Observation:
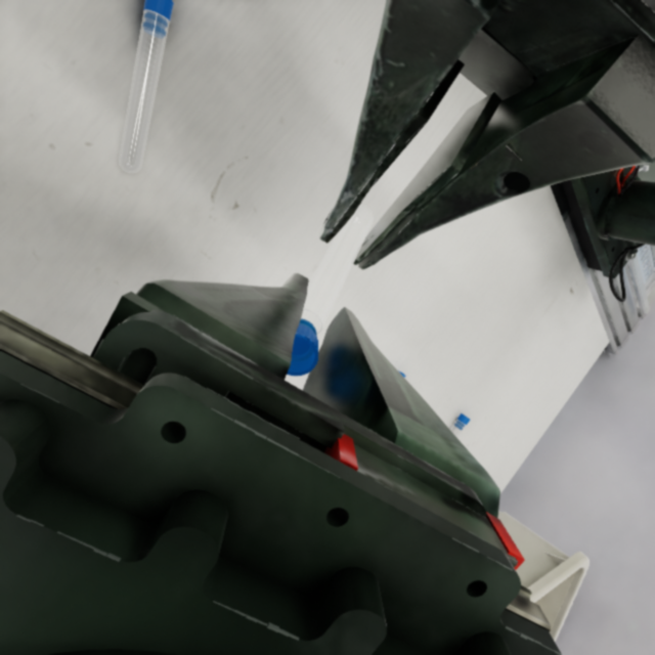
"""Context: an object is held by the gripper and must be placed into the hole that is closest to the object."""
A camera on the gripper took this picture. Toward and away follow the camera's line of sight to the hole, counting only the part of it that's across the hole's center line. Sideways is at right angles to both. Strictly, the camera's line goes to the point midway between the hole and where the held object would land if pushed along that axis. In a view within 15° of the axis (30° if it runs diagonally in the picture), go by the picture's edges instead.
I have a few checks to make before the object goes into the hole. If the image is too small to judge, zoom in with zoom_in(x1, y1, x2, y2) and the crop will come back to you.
zoom_in(240, 250, 390, 400)
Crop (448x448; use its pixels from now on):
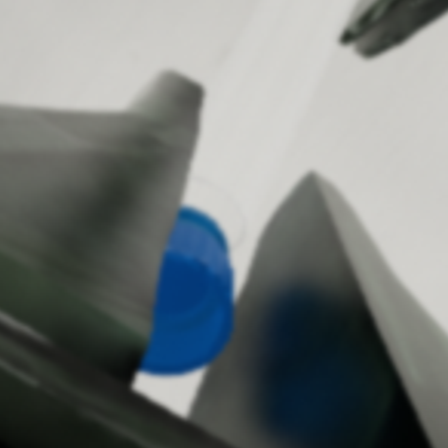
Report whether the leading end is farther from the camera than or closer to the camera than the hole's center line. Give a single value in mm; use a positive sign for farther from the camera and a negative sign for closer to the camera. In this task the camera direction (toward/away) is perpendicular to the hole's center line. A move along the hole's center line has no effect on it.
-7.7
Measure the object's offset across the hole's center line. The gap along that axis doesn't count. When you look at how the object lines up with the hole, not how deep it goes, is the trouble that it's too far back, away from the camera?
No
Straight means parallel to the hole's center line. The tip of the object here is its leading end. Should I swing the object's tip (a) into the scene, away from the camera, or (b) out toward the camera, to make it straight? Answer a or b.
b
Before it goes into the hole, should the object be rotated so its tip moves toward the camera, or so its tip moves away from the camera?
It should be rotated so its tip moves toward the camera.
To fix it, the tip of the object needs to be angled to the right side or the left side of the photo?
It needs to be angled to the right side.
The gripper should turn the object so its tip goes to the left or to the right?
So the tip goes to the right.
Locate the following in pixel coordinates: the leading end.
(177, 248)
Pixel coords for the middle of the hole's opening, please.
(196, 216)
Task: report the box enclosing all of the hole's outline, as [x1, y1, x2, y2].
[149, 178, 243, 252]
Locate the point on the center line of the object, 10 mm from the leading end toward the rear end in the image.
(169, 286)
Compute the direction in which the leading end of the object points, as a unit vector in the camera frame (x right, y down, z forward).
[0.01, -0.36, 0.93]
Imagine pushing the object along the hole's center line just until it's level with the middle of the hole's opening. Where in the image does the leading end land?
(216, 174)
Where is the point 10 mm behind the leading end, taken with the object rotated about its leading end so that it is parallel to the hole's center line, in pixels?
(141, 316)
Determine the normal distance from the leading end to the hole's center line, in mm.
7.7
